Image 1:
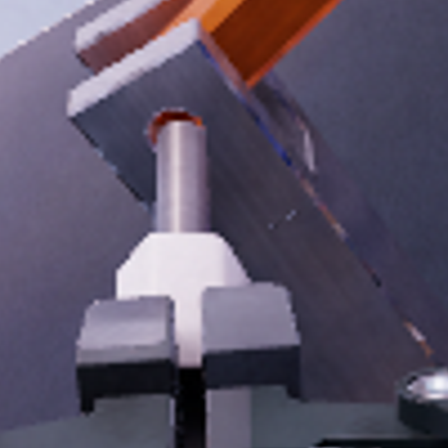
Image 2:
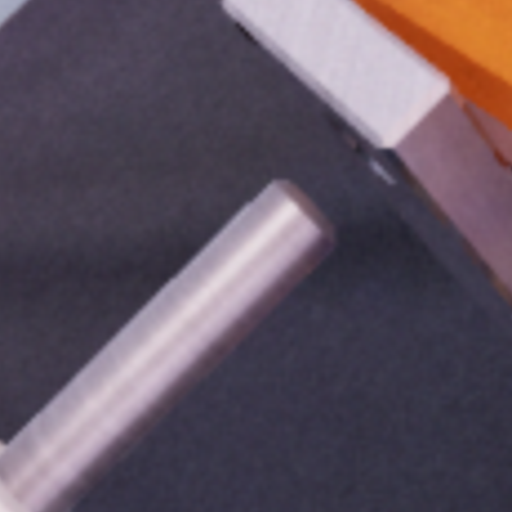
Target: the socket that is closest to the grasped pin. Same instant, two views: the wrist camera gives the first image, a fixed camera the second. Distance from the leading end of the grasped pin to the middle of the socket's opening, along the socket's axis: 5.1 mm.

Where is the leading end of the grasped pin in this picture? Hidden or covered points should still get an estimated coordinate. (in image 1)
[181, 137]
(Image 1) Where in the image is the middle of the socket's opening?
[174, 132]
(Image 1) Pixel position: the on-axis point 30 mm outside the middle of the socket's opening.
[175, 278]
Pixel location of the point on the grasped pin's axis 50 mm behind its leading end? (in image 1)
[183, 418]
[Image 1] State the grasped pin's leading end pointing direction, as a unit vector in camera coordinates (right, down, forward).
[0.05, -0.56, 0.83]
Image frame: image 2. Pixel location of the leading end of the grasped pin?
[313, 204]
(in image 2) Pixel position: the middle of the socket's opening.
[359, 146]
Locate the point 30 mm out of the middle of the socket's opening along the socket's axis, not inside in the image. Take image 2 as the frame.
[57, 449]
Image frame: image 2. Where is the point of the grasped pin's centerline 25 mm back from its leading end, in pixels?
[54, 462]
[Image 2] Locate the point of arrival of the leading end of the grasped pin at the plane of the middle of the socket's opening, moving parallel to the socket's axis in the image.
[367, 150]
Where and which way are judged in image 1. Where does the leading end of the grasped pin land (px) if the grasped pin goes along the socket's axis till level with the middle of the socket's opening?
[181, 115]
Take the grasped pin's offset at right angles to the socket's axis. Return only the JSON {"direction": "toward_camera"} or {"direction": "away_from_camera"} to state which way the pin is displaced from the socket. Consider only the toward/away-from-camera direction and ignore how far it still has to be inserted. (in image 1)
{"direction": "toward_camera"}
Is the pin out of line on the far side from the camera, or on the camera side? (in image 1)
On the camera side, 2.5 mm.
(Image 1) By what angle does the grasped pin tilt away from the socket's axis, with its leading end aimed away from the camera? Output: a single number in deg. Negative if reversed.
0
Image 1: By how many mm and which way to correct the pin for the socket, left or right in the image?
0.9 mm left
